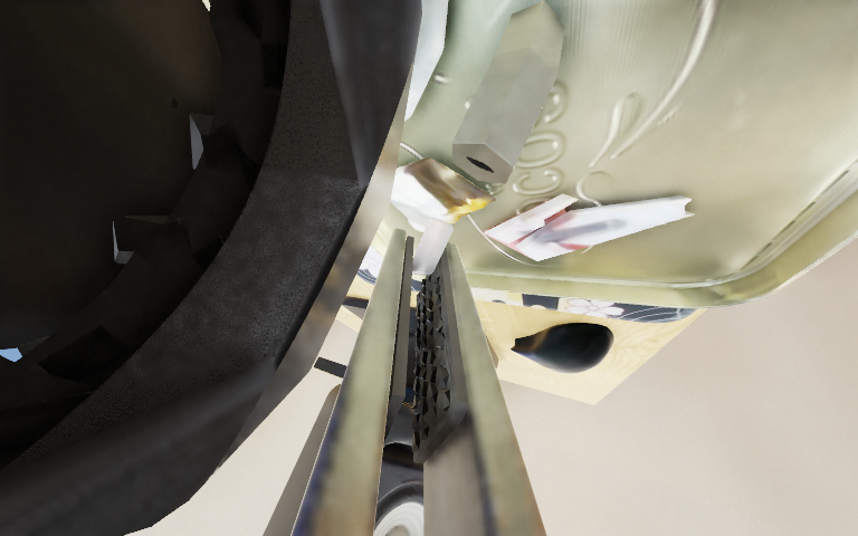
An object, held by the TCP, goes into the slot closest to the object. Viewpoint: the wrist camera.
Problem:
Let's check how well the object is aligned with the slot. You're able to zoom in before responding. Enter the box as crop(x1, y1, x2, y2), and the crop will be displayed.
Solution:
crop(320, 100, 530, 310)
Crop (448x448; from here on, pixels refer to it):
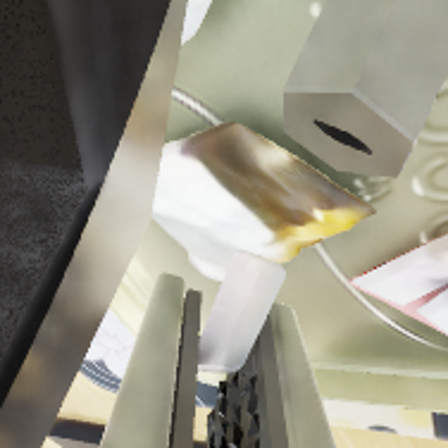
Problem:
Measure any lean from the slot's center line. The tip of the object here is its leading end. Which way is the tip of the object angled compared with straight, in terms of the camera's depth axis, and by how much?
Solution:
Toward the camera, 14°
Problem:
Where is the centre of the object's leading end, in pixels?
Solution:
(263, 256)
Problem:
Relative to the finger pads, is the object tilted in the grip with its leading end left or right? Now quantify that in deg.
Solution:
right, 8°
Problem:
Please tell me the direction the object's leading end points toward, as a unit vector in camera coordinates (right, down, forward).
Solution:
[0.41, -0.89, -0.20]
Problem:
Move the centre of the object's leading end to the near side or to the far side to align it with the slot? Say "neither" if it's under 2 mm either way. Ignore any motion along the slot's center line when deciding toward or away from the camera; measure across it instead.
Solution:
near side
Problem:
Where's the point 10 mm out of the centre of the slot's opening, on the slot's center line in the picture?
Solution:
(308, 211)
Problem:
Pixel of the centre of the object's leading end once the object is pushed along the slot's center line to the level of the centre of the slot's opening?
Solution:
(319, 139)
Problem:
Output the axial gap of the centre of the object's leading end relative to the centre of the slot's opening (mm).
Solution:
17 mm
